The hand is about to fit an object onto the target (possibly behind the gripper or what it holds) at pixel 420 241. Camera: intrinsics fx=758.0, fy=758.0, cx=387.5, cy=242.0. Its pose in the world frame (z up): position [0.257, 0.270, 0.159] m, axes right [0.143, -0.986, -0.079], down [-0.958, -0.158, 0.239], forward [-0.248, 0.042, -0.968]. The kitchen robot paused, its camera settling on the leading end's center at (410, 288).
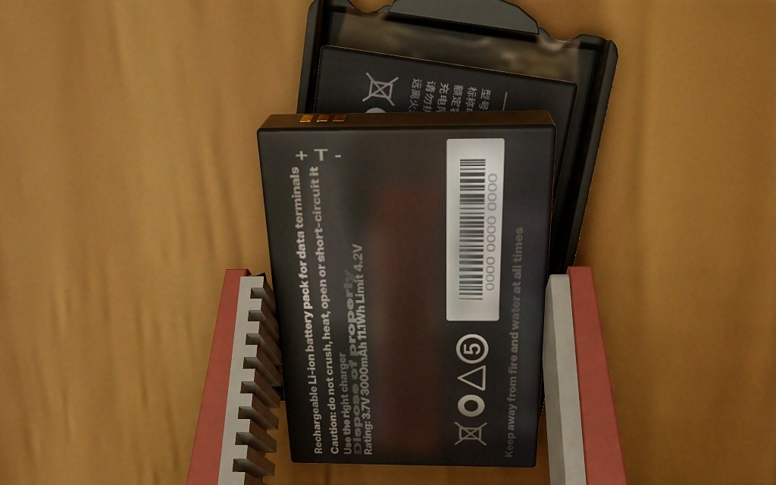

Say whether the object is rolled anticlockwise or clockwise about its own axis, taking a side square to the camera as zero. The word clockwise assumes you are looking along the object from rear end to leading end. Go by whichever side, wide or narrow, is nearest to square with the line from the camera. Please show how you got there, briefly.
Across its leading end, its midline runs from (285, 287) to (539, 288)
Square to the camera, that would run from (284, 276) to (538, 299)
So it's rolled about 5° anticlockwise
=> anticlockwise

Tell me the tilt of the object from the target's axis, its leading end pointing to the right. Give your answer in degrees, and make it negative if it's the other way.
-2

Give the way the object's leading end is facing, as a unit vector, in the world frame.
[0.18, 0.04, -0.98]

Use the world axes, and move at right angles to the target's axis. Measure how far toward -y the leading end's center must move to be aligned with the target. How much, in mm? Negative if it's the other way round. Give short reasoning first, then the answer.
Move to the right ≈ 0.4 mm, along [0.00, -1.00, 0.00]
Move away from the viewer ≈ -7.8 mm, along [-1.00, 0.00, 0.00]
y: 0.4 × -1.0 + -7.8 × 0.0 = -0.4 mm
=> 0.4

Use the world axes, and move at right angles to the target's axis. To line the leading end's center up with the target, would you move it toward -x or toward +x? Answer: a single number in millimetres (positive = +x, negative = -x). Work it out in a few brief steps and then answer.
Move to the right ≈ 0.4 mm, along [0.00, -1.00, 0.00]
Move away from the viewer ≈ -7.8 mm, along [-1.00, 0.00, 0.00]
x: 0.4 × 0.0 + -7.8 × -1.0 = 7.8 mm
=> 7.8

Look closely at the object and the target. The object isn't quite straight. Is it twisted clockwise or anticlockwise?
anticlockwise

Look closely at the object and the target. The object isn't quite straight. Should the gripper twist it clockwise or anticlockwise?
clockwise

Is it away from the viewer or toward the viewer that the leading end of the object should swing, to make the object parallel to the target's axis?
away

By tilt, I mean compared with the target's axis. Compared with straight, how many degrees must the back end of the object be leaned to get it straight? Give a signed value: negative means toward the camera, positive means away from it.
-10°

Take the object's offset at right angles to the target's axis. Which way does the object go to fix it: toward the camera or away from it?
Toward the camera, 7.8 mm.

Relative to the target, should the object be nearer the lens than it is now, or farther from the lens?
Nearer

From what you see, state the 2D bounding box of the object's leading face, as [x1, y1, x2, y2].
[268, 109, 549, 435]

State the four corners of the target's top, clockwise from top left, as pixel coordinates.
(318, 42), (581, 82), (512, 421), (278, 381)

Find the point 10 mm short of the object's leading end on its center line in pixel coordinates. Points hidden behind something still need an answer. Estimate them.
(408, 313)

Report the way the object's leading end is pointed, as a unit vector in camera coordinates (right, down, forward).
[0.07, -0.41, 0.91]

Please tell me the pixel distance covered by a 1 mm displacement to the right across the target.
5.1

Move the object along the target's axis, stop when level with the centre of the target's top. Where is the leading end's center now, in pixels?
(412, 278)

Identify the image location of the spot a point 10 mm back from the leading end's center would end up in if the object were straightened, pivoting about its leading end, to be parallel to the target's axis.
(408, 304)
